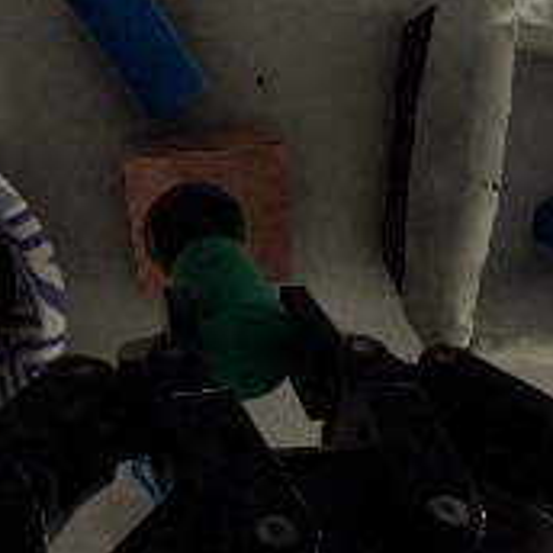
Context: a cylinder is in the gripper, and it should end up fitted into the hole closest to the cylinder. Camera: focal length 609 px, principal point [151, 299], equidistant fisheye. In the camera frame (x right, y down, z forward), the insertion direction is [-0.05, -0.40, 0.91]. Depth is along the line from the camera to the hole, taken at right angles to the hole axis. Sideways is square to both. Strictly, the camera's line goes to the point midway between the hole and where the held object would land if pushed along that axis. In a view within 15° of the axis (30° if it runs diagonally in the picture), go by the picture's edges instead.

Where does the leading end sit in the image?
[212, 275]
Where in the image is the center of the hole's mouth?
[194, 232]
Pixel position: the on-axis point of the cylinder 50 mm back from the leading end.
[238, 338]
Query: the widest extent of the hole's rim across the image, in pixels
87 px
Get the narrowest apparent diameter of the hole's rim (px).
82 px
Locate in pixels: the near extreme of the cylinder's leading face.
[197, 238]
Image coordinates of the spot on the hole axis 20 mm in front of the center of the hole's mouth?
[200, 249]
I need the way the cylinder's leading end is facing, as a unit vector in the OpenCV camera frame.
[-0.05, -0.38, 0.92]
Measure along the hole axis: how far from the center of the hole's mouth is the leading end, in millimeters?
Can't tell exactly from this far: roughly 29 to 54 mm. A closer look would help.
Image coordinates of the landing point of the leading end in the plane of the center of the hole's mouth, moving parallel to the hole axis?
[200, 244]
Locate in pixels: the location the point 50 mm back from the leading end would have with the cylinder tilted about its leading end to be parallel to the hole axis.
[238, 343]
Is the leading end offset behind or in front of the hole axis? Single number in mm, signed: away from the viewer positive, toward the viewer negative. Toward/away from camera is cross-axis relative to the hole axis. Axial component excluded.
5.5
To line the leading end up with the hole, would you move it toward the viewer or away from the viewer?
toward
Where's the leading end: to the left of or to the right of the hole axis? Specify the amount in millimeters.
right, 0.5 mm
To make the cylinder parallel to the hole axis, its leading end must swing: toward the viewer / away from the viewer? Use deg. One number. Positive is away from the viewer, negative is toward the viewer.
-2
